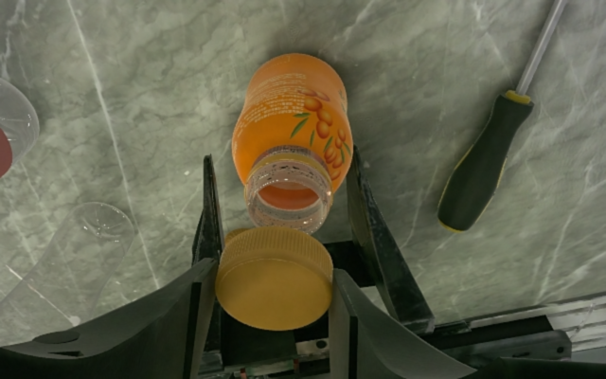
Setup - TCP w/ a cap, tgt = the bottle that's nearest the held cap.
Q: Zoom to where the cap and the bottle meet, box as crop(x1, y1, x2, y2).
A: crop(170, 110, 360, 300)
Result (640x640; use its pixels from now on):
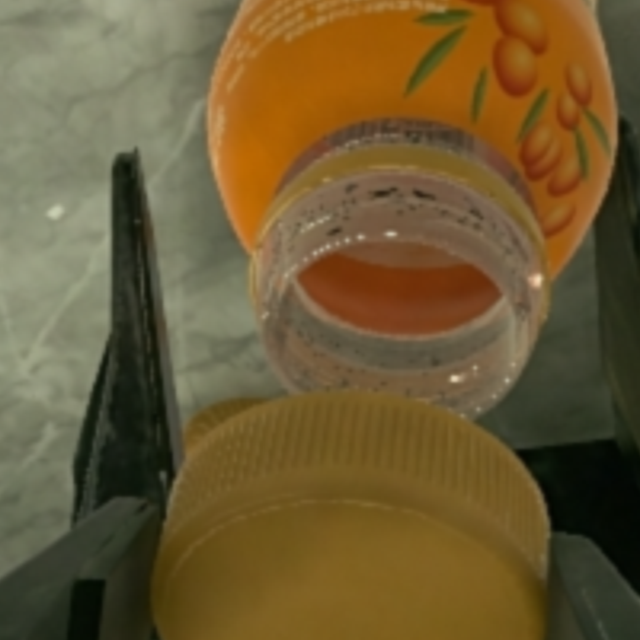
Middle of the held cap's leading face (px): (359, 531)
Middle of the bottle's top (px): (395, 340)
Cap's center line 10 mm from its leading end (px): (350, 605)
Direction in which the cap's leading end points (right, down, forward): [0.04, -0.59, 0.81]
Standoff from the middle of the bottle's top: 34.5 mm
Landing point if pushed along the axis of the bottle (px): (379, 327)

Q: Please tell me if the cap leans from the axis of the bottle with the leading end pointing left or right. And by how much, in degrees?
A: Right, 1°

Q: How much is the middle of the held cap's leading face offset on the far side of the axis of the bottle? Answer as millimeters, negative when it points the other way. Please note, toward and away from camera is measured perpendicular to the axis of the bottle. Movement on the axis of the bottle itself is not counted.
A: -1.9

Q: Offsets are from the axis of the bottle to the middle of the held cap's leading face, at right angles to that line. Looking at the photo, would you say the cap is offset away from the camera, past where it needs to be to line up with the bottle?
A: No

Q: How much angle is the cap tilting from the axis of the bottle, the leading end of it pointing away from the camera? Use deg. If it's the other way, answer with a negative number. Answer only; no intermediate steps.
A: 1
